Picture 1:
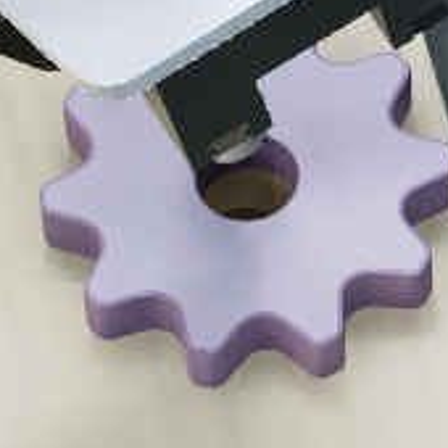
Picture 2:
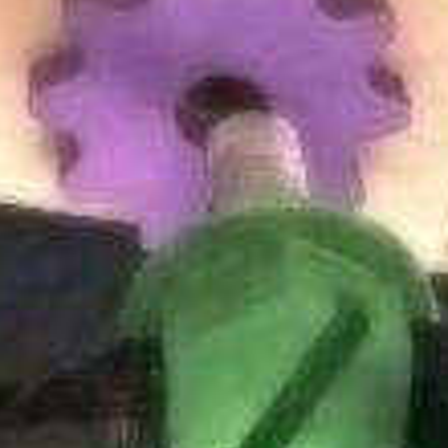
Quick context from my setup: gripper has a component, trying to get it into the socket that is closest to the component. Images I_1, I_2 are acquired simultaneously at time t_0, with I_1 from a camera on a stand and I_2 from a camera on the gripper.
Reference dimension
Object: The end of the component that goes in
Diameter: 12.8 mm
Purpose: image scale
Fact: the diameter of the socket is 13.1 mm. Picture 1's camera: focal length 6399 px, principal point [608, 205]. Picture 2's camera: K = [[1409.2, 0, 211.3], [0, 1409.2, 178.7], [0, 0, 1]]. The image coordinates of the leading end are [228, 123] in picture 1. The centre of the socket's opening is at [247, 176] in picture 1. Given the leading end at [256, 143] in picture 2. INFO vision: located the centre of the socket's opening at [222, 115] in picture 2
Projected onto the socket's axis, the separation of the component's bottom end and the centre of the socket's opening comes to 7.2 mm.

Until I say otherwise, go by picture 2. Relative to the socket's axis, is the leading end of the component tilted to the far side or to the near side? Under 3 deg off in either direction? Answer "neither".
Far side

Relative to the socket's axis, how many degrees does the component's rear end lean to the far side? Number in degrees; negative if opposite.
-9

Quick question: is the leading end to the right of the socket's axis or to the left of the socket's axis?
Right

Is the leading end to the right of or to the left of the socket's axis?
Right

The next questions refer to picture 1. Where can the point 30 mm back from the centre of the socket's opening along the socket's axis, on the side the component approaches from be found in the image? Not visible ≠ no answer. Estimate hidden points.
[236, 47]

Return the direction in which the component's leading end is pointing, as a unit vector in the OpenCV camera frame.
[0.12, 0.44, 0.89]

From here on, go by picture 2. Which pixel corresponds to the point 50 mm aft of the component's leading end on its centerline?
[287, 356]

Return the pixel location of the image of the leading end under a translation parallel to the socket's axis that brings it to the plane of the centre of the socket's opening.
[251, 113]

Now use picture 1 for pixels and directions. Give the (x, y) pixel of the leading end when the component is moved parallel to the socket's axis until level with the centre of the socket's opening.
[231, 153]

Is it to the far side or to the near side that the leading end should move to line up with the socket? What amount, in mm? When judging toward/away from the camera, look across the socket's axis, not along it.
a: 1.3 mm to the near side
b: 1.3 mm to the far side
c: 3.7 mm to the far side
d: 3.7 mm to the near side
d

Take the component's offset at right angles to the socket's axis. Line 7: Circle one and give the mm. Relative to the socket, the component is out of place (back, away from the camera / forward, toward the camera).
Back, away from the camera, 3.7 mm

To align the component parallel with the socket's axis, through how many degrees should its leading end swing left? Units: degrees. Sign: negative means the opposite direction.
8
